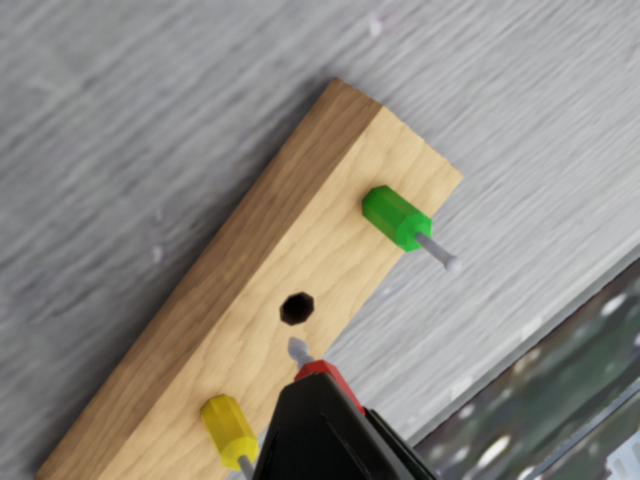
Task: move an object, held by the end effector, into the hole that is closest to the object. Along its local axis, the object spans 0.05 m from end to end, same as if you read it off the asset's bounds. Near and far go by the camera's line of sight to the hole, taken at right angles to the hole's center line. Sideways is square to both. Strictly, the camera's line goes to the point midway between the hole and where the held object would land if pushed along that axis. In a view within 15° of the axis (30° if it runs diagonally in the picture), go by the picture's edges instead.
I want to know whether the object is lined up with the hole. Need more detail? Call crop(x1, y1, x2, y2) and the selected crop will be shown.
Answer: crop(200, 250, 350, 400)
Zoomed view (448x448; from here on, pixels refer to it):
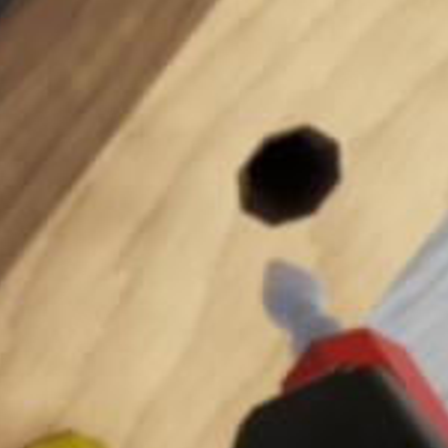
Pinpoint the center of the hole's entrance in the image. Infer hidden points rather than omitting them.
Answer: (289, 176)
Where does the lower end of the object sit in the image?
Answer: (274, 267)
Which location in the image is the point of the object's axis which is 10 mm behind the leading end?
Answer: (314, 334)
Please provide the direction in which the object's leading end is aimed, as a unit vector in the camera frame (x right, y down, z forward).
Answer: [-0.31, -0.36, 0.88]
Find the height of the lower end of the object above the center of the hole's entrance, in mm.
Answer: 13.0 mm
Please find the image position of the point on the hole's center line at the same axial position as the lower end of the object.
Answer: (356, 263)
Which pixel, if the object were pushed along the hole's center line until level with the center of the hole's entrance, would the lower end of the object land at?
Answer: (210, 178)
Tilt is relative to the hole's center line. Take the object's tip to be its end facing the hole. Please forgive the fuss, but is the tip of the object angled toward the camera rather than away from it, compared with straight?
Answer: No
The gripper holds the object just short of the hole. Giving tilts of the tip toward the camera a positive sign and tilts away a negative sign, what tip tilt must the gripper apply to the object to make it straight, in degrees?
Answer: +8°
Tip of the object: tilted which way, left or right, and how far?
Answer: 3° to the right
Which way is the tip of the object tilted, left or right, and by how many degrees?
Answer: Right, 3 degrees
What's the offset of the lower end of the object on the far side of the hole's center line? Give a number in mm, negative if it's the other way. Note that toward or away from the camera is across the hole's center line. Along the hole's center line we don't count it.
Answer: -4.7
